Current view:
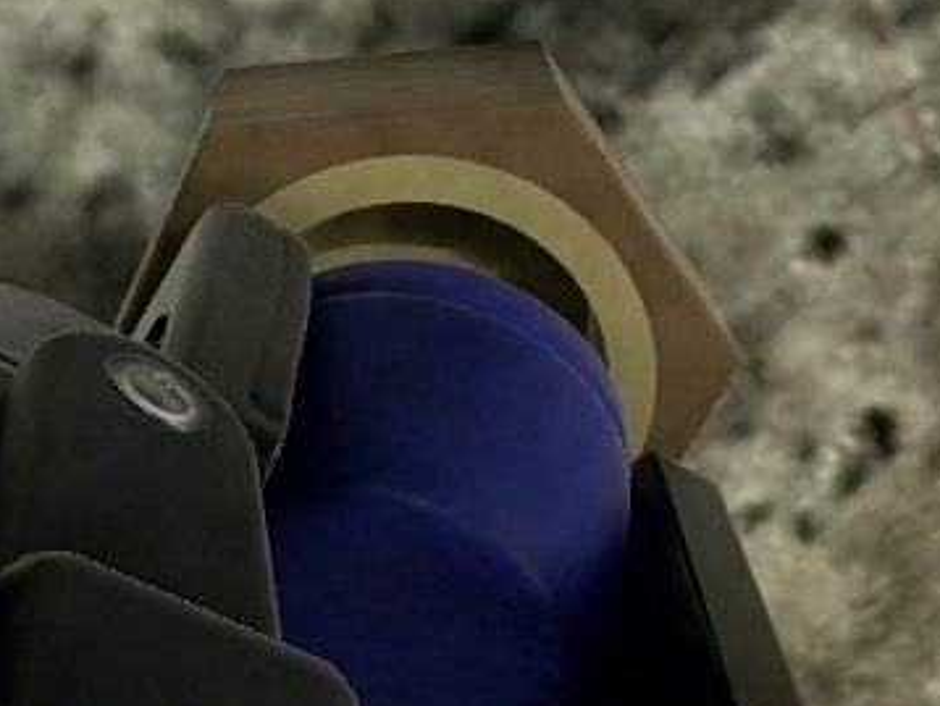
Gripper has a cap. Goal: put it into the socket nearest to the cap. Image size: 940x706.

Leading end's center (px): (423, 417)
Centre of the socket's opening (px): (408, 391)
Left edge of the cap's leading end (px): (228, 401)
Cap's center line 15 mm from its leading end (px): (384, 559)
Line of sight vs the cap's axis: 41 deg
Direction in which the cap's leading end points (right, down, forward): [0.22, -0.59, 0.78]
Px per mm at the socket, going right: 12.2
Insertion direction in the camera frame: [0.02, -0.39, 0.92]
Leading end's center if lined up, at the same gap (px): (412, 465)
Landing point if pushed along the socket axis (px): (418, 347)
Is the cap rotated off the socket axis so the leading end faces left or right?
Right
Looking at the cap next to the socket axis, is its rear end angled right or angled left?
Left
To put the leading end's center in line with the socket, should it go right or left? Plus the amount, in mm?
Left, 1 mm
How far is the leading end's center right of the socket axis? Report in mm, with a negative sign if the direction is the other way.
+1
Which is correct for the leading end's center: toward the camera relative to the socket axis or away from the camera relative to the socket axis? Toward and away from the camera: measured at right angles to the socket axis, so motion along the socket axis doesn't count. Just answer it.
Toward
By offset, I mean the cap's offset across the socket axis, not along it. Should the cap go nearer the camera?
No
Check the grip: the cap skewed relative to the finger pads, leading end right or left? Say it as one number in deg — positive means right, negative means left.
0
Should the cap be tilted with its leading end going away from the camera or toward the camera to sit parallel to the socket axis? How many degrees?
Away, 13 deg
